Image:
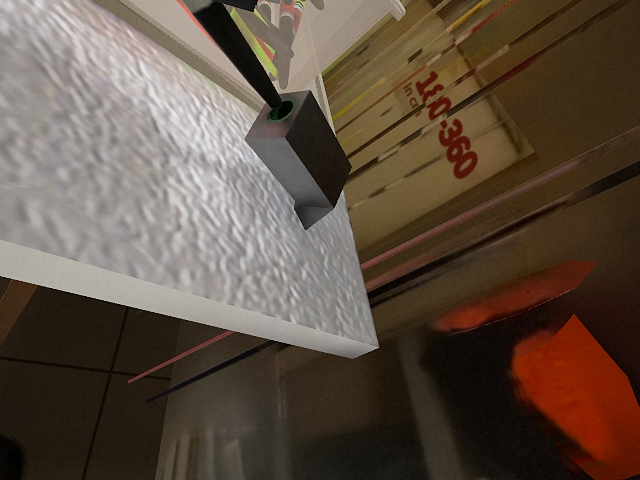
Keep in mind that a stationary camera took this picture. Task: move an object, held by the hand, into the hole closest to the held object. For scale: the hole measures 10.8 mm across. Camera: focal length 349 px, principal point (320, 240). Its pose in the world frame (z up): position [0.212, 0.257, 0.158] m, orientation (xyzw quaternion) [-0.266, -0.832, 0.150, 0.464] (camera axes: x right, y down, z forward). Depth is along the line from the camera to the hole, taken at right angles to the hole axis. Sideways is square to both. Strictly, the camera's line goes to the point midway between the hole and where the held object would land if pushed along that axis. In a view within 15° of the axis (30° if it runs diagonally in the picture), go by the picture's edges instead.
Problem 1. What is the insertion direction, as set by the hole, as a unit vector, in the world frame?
[-0.68, 0.64, -0.35]
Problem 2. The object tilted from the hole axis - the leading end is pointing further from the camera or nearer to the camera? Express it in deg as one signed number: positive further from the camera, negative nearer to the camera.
+3
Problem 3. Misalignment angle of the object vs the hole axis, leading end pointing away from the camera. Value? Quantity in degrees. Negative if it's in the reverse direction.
+3
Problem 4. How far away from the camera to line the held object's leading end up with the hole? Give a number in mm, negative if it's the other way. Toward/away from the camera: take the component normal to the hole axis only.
-3
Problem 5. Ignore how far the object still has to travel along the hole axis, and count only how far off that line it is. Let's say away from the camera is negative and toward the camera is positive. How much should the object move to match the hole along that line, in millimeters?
+3 mm
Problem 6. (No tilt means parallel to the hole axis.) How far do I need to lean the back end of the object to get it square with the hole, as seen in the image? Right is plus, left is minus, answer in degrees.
3°
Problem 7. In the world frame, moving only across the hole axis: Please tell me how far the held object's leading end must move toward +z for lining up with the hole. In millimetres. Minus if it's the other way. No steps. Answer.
+1
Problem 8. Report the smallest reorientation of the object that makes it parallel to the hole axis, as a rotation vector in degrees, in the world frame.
[0, -2, -3]
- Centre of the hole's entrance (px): (281, 110)
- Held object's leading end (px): (277, 105)
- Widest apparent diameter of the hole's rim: 27 px
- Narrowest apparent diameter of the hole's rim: 14 px
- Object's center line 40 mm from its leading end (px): (207, 9)
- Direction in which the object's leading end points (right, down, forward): [0.44, 0.43, 0.79]
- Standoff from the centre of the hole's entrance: 1 mm
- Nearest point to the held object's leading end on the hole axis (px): (280, 108)
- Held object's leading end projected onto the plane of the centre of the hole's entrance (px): (278, 107)
